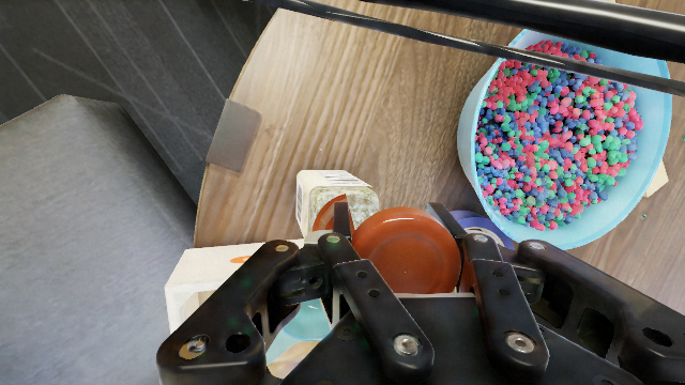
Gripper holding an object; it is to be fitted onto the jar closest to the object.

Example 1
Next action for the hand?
Swing the object's tail end 12° right, pivoting on its leading end. Shift the object 7.5 mm left and 3.1 mm toward the bottom of the picture. Then push it straight on.
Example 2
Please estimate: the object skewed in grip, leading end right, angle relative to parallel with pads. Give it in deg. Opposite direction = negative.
0
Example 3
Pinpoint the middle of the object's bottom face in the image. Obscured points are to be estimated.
(398, 257)
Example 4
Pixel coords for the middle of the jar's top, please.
(356, 237)
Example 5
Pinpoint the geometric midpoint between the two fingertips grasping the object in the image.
(385, 217)
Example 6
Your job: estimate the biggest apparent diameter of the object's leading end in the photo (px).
107 px
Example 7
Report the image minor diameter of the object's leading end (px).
96 px
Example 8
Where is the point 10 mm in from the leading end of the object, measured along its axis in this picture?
(403, 268)
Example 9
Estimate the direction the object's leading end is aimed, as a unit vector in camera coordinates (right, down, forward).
[-0.04, -0.24, 0.97]
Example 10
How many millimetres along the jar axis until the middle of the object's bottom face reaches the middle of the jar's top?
36.3 mm
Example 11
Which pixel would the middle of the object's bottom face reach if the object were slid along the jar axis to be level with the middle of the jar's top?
(370, 230)
